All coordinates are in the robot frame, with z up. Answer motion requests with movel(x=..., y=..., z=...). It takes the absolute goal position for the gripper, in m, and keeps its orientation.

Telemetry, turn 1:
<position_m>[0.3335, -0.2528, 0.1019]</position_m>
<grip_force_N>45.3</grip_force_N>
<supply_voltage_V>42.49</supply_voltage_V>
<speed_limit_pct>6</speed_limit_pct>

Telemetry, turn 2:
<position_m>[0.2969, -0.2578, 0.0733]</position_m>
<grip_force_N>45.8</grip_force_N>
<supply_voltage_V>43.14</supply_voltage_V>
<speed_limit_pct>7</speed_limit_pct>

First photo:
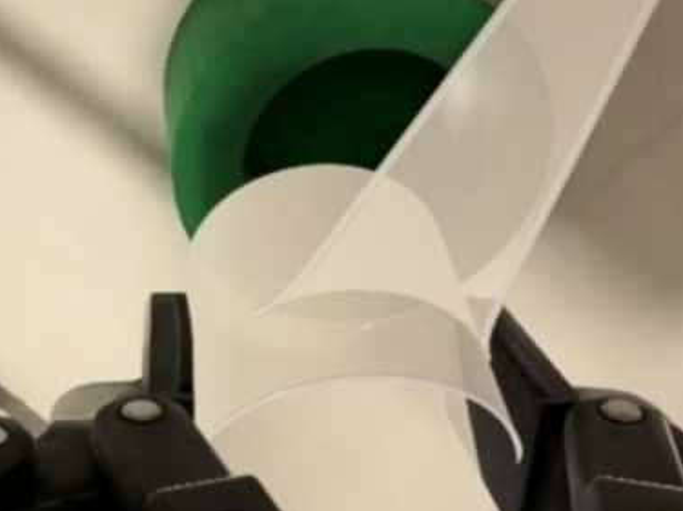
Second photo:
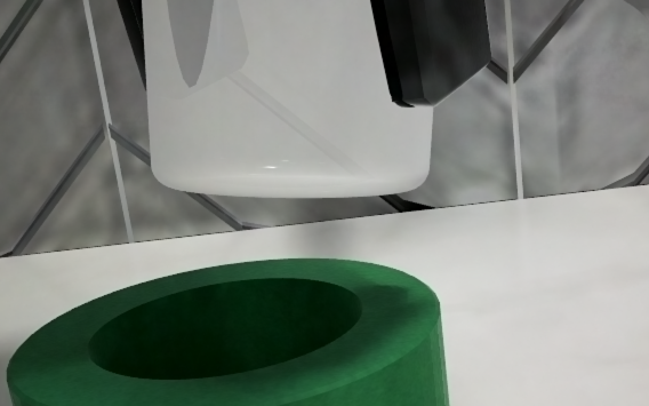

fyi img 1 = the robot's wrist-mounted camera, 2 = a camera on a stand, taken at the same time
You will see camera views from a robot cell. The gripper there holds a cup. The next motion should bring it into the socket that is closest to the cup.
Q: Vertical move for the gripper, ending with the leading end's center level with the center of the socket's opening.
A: movel(x=0.2969, y=-0.2578, z=0.0504)

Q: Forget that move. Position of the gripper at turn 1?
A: [0.3335, -0.2528, 0.1019]
